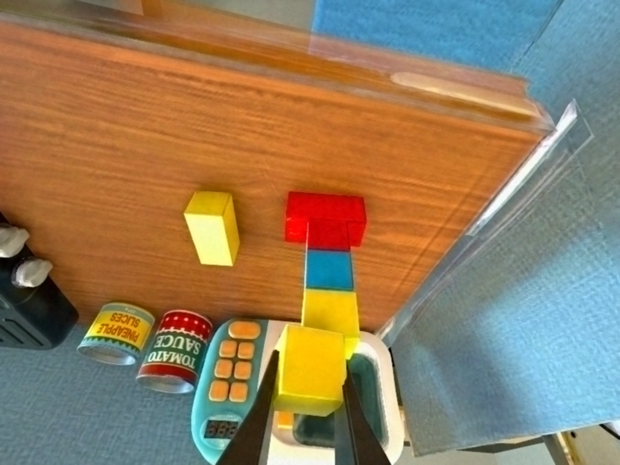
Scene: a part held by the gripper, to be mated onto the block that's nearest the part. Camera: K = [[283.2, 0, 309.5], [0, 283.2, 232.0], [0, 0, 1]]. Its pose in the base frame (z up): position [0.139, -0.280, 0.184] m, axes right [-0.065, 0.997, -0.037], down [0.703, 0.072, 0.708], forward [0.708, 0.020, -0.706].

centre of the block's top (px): (328, 348)
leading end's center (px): (308, 340)
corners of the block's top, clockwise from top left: (301, 334), (360, 338), (351, 360), (299, 356)
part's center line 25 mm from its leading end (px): (305, 395)
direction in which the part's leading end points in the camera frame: [0.04, -0.71, 0.70]
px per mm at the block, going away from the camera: 0.8
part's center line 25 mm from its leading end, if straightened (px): (305, 395)
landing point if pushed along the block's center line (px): (308, 334)
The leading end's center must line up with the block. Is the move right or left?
right
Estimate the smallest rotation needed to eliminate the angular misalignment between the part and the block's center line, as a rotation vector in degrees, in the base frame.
[0, -1, 0]
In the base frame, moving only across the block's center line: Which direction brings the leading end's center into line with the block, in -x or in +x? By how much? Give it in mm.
+x, 16.1 mm
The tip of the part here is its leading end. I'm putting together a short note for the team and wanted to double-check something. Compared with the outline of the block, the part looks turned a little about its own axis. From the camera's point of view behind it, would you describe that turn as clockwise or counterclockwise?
Clockwise
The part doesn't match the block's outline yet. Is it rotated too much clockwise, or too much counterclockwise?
It's rotated too much clockwise.
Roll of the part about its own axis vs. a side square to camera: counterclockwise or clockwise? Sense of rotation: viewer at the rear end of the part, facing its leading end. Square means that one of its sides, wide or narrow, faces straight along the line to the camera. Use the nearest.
clockwise
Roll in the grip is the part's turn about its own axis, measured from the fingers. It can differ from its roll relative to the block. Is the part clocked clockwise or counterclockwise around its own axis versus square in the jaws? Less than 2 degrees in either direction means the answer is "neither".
clockwise
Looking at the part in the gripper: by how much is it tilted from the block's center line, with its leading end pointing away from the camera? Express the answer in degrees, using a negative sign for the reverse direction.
-1
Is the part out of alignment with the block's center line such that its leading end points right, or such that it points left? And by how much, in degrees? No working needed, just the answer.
0 degrees
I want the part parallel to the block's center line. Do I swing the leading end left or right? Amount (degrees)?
0 degrees
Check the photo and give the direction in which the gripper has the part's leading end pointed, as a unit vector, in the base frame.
[-0.01, 0.00, -1.00]
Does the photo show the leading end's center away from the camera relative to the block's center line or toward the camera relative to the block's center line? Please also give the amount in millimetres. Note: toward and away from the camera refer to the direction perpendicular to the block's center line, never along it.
toward, 17.0 mm
